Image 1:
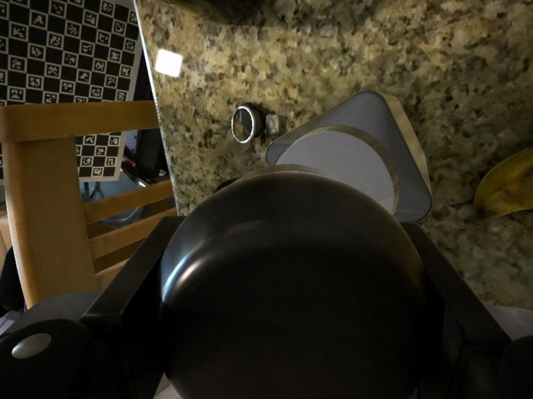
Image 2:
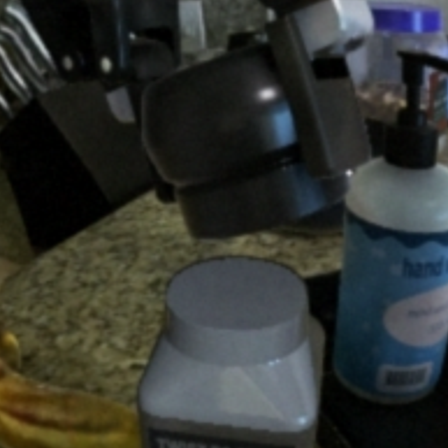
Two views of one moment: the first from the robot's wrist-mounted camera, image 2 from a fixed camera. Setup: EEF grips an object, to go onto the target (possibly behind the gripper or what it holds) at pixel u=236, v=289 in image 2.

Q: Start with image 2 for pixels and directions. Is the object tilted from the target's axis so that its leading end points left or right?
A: Right
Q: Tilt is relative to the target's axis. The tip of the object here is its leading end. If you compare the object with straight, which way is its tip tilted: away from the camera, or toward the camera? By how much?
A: Toward the camera, 12 degrees
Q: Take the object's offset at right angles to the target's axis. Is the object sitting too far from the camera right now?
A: Yes
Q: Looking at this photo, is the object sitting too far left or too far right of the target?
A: It's sitting too far right.
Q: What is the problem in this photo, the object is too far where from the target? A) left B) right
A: B
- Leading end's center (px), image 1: (287, 246)
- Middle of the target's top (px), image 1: (326, 195)
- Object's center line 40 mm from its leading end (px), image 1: (287, 346)
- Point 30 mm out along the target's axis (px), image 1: (297, 226)
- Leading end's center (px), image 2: (269, 209)
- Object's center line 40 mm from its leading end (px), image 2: (220, 69)
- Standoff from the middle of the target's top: 22.5 mm
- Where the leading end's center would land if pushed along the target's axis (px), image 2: (269, 281)
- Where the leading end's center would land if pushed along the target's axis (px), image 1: (310, 220)
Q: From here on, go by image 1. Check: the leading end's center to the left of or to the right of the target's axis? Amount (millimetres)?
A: Left, 5.1 mm
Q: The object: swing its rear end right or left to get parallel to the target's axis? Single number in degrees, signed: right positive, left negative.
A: -20
